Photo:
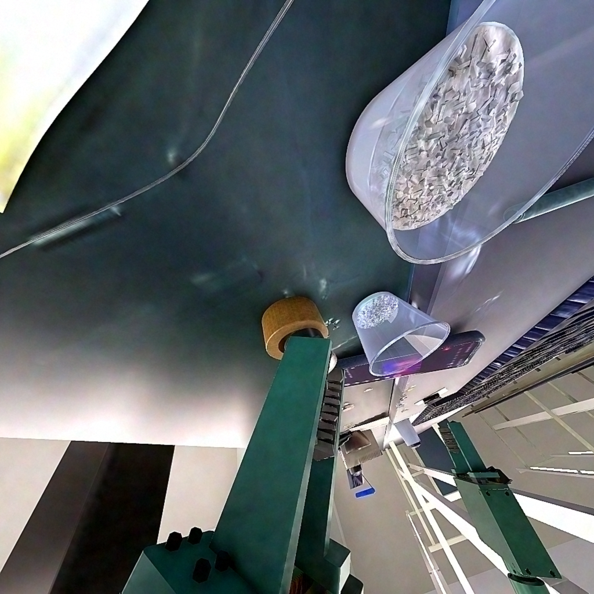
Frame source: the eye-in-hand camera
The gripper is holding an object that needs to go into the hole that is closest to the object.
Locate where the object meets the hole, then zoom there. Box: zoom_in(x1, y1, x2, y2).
zoom_in(240, 290, 340, 390)
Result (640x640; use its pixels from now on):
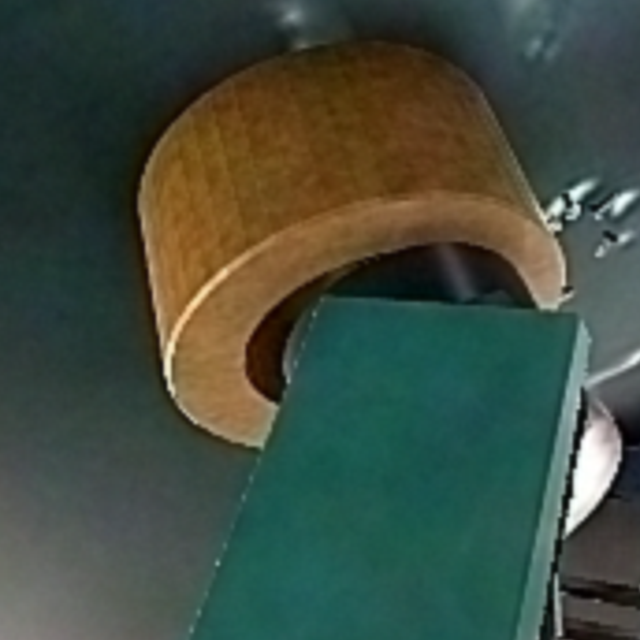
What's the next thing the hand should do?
Tilt the object's back end 3 degrees to the left and 5 degrees further from the camera, pivoting on its leading end. Move the object 3.6 mm to the left and 2.8 mm further from the camera. Then push it straight in.
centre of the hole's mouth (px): [373, 336]
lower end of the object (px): [405, 329]
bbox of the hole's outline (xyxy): [243, 250, 497, 411]
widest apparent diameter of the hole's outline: 263 px
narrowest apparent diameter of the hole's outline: 143 px
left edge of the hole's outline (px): [248, 381]
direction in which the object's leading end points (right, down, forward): [-0.29, -0.57, 0.77]
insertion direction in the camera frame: [-0.26, -0.65, 0.72]
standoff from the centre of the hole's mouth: 2.2 mm
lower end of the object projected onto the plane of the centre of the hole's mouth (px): [399, 312]
